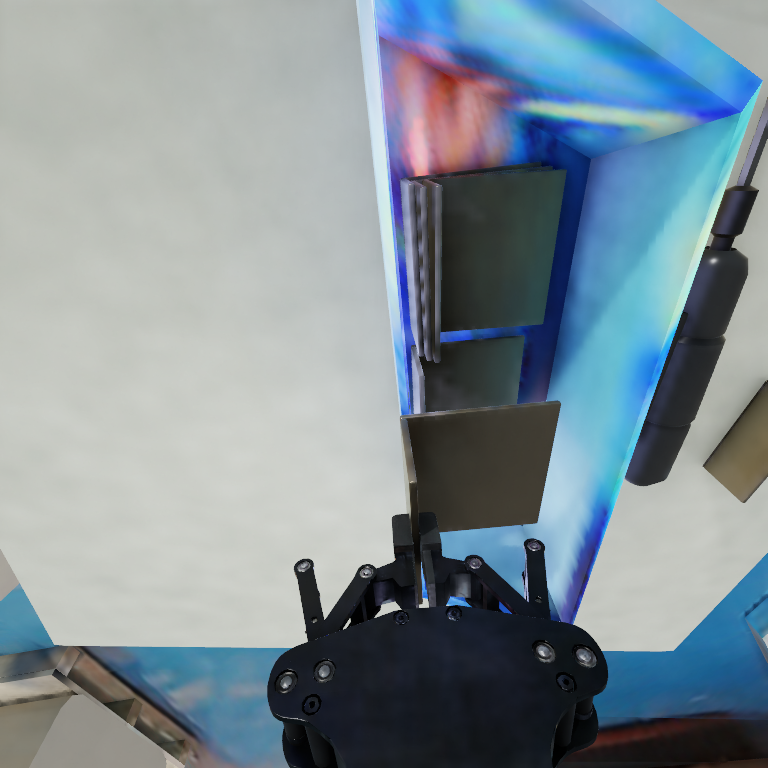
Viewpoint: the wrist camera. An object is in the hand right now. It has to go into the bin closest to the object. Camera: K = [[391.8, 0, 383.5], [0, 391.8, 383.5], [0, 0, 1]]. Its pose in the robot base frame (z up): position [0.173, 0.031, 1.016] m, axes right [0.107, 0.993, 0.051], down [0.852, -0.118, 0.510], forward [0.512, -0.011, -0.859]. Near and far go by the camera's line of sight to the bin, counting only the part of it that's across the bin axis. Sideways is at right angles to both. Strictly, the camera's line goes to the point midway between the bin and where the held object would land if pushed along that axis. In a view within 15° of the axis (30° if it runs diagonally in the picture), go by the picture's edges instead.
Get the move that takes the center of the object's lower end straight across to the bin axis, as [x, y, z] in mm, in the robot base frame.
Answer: [-18.1, 26.4, 0.0]

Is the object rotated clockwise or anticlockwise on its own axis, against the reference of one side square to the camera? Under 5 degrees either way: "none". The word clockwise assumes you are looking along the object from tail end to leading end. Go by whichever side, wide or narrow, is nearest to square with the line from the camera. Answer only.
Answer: clockwise

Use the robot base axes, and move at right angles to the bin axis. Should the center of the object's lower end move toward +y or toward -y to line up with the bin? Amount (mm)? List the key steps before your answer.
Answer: Move to the right ≈ 31.1 mm, along [-0.36, 0.93, 0.00]
Move away from the viewer ≈ -7.4 mm, along [0.93, 0.36, 0.00]
y: 31.1 × 0.93 + -7.4 × 0.36 = 26.3 mm
=> +y, 26.3 mm

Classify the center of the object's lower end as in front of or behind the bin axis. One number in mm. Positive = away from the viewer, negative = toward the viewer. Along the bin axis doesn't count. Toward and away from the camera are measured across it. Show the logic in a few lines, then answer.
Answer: Leading end at x=475, y=472, bin at x=529, y=433
Gap along the axis ≈ 2.8 mm
Pushed straight in, it lands at x=473, y=468
Its miss has a component of 11.4 px away from the viewer
Scale that way ≈ 1.53 px/mm
Offset = 11.4 / 1.53 = 7.5 mm
=> 7.5

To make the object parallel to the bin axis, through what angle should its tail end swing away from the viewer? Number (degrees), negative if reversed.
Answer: -1

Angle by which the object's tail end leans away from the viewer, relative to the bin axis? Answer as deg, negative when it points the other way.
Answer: 1

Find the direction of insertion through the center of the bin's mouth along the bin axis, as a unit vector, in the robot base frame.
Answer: [0.00, 0.00, -1.00]

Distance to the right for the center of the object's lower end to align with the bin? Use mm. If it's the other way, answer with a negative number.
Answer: 31.1

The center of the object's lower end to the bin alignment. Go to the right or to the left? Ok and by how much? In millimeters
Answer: right, 31.1 mm

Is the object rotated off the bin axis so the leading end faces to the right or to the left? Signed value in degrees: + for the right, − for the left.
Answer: 1
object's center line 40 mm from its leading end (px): x=499, y=544
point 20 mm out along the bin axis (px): x=547, y=462
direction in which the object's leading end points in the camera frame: [-0.05, -0.53, 0.84]
